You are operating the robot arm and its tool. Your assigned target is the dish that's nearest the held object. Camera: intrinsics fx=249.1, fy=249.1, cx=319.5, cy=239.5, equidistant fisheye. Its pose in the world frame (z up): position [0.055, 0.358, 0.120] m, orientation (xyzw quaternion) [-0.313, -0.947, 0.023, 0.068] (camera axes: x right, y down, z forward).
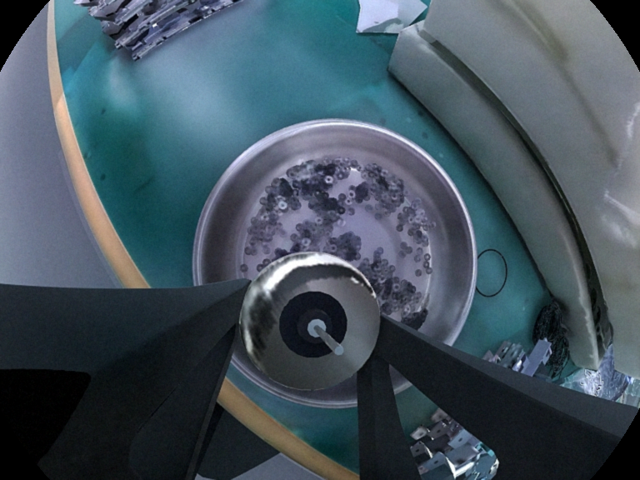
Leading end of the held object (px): (310, 322)
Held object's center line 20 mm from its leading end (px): (324, 336)
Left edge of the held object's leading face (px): (240, 321)
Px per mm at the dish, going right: 2.4
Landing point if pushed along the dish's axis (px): (304, 304)

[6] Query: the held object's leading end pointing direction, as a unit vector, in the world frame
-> [0.11, 0.03, -0.99]

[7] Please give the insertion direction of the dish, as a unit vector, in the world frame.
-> [0.00, 0.00, -1.00]

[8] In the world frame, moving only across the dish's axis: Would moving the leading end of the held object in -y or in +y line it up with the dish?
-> -y

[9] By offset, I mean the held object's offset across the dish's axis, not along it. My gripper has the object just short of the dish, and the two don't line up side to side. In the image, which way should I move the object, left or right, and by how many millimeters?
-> Right, 19.7 mm

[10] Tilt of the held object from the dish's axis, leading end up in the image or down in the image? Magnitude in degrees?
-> 5.2 deg down

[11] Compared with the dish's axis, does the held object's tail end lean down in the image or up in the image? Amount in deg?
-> 5.2 deg up

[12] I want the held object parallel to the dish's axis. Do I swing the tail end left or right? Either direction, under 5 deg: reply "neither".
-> neither

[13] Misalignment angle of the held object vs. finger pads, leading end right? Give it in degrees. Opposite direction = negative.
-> -0.1

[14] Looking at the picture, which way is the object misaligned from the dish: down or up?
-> Down
